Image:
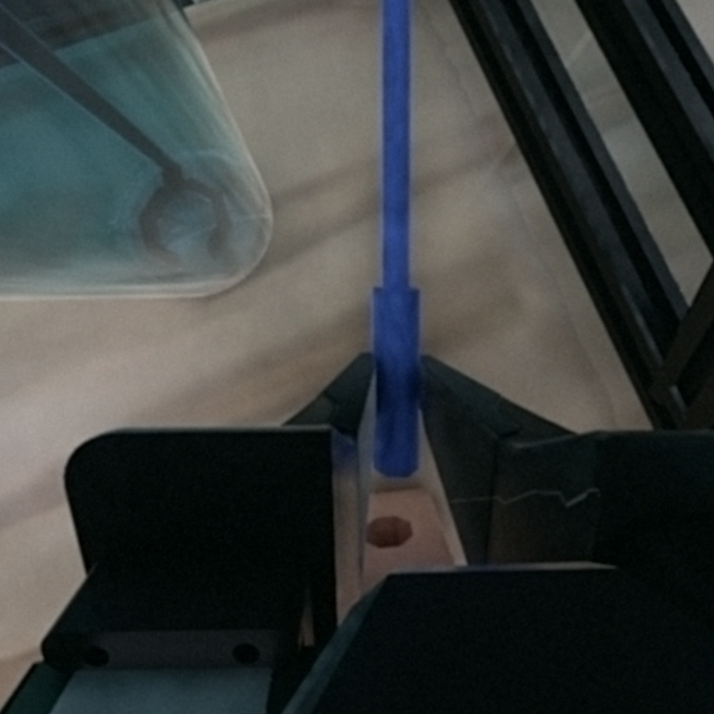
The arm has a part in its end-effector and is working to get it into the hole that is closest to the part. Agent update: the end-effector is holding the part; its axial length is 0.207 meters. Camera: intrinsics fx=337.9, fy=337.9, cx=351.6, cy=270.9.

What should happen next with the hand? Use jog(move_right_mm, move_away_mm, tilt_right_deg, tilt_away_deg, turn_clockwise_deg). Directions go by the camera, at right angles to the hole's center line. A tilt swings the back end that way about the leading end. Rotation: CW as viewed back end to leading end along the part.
jog(-4.9, 4.0, -7, 11, 0)
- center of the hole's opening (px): (387, 530)
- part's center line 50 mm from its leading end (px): (395, 304)

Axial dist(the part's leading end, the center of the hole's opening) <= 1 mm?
no
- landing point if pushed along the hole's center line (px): (404, 537)
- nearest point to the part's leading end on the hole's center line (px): (379, 459)
